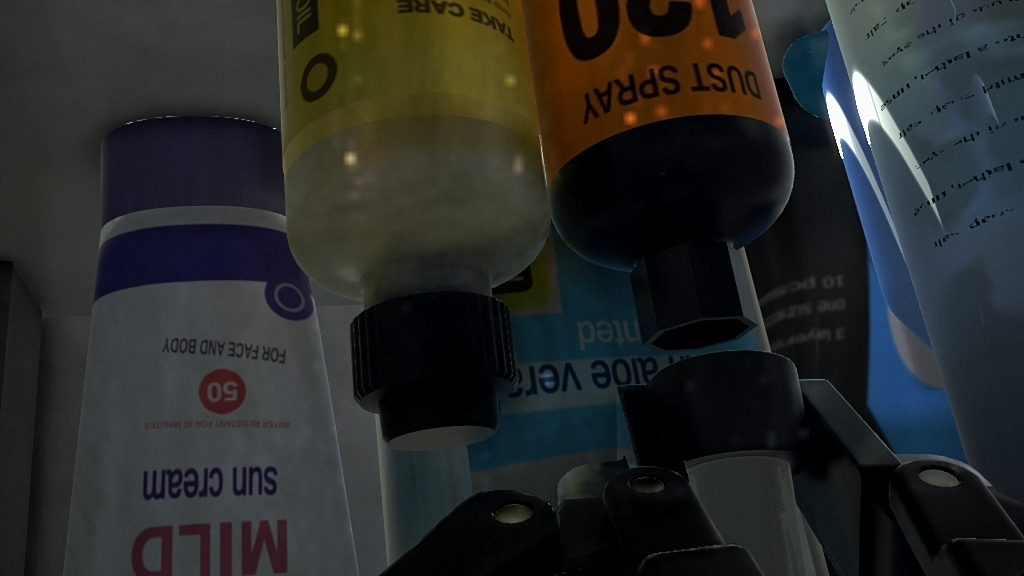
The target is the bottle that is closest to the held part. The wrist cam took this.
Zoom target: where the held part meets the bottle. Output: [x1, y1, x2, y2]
[480, 216, 840, 576]
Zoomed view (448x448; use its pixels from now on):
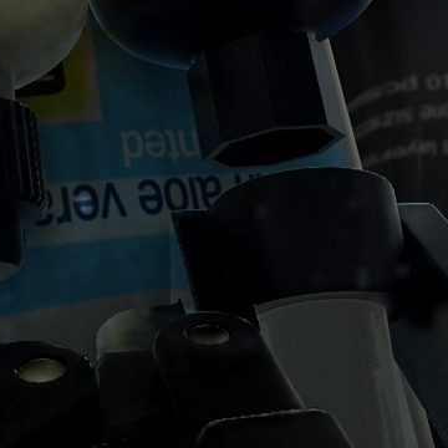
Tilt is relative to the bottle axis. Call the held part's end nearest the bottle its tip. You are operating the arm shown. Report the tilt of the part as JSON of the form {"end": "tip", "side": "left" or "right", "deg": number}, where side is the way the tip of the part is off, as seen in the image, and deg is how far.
{"end": "tip", "side": "right", "deg": 3}
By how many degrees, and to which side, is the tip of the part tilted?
3° to the right
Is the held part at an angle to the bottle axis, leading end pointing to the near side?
no
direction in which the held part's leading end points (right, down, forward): [-0.04, -0.89, 0.46]
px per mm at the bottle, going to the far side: 1.9
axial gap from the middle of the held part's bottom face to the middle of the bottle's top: 8 mm
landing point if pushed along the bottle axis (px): [287, 146]
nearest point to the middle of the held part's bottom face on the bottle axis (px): [285, 202]
